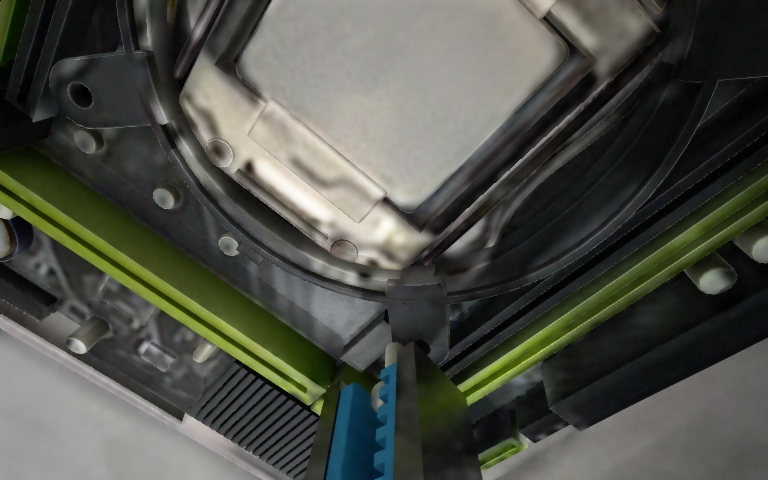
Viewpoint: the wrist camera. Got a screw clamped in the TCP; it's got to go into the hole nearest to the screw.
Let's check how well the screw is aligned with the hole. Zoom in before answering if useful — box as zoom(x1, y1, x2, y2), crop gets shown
zoom(330, 280, 460, 410)
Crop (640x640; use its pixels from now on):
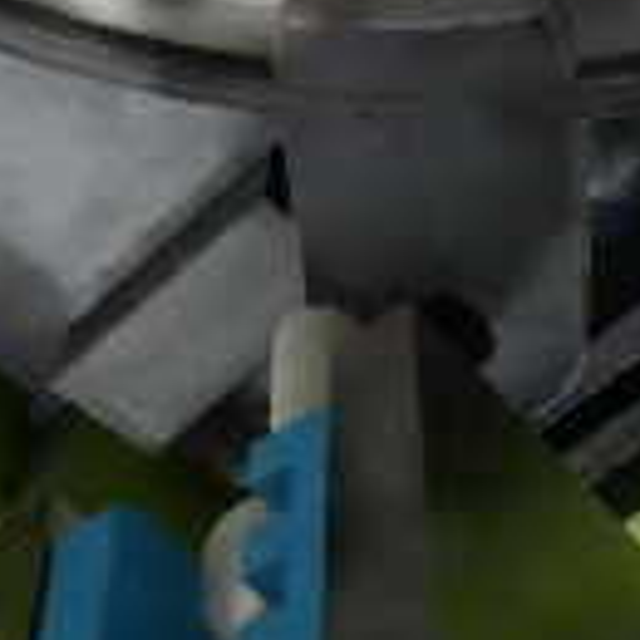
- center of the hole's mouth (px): [444, 337]
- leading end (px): [321, 334]
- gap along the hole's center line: 0 mm
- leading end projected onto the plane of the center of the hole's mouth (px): [322, 326]
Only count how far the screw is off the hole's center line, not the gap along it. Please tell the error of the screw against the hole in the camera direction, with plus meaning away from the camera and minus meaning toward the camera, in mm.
+1 mm
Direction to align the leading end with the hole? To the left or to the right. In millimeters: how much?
right, 5 mm
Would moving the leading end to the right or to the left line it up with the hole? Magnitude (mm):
right, 5 mm
